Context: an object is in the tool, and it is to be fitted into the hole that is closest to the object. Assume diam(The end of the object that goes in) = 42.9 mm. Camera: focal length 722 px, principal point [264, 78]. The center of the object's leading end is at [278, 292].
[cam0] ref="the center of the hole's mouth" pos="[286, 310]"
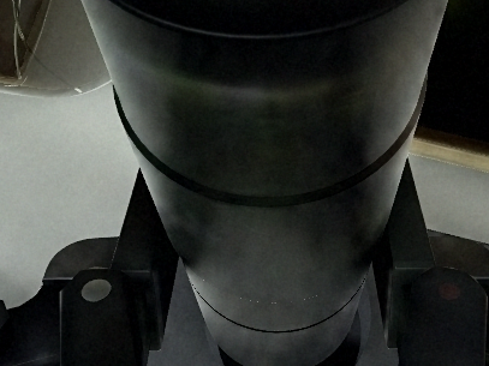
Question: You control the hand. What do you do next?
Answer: Tilt the object's upper end 5° down in the image, pivoting on its bottom. Move the object 2.1 mm right and 4.2 mm down in the image. Then slide it straight in.
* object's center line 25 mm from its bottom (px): [277, 263]
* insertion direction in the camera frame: [0.04, 0.45, 0.89]
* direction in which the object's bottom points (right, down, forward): [0.03, 0.54, 0.84]
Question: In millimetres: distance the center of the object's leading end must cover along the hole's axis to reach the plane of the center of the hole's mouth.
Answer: Unclear from nearly end-on: probably 0 to 22 mm. A side view would settle it.
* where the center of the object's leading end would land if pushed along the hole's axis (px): [279, 294]
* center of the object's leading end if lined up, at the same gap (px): [286, 308]
